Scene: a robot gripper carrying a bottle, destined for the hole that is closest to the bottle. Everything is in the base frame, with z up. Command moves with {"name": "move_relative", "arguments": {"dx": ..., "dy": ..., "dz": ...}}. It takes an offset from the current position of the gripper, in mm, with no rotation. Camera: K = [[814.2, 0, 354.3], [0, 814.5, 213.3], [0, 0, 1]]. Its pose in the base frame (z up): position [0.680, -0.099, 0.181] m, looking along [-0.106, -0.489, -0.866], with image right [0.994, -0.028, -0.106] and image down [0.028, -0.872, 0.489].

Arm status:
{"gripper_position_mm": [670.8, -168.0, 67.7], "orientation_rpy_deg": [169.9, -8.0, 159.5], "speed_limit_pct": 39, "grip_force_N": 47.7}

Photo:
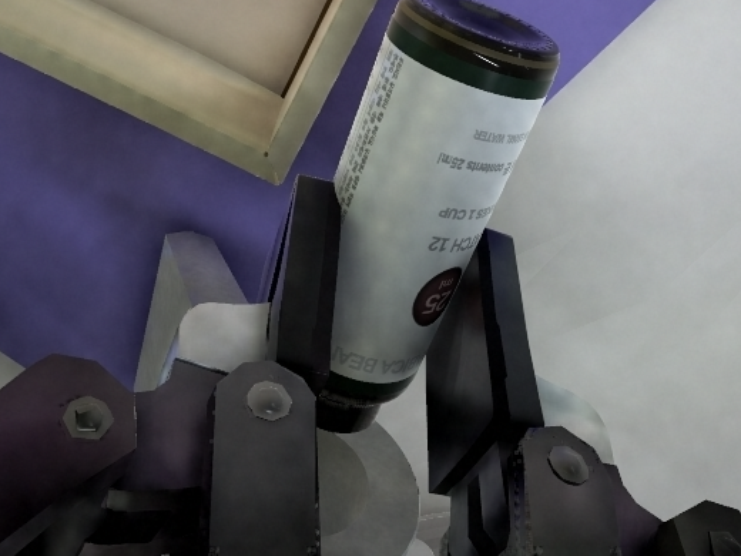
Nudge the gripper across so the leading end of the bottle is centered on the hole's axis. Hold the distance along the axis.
{"name": "move_relative", "arguments": {"dx": 0.4, "dy": -0.1, "dz": -2.6}}
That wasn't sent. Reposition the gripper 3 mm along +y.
{"name": "move_relative", "arguments": {"dx": 0.0, "dy": 3.0, "dz": 0.0}}
